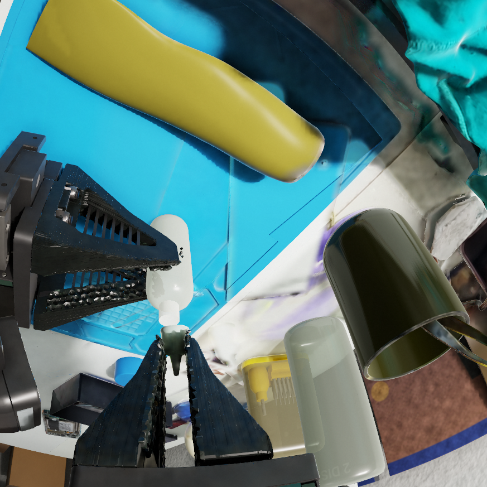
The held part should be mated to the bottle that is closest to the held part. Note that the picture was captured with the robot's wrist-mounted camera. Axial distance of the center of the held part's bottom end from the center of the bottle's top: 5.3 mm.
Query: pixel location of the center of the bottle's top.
(169, 320)
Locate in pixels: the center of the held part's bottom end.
(174, 329)
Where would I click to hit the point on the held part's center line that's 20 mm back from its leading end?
(176, 367)
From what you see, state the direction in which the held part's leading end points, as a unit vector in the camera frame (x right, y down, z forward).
[-0.04, -0.89, 0.45]
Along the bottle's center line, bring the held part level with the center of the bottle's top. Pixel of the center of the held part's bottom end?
(174, 321)
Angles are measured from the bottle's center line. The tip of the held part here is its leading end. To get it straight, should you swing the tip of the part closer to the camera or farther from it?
farther
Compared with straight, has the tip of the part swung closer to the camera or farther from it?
closer
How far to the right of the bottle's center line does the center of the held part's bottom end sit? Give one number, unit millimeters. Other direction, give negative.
3
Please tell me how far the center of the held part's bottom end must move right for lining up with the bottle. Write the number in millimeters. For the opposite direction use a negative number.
-3
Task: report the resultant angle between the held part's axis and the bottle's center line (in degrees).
14°
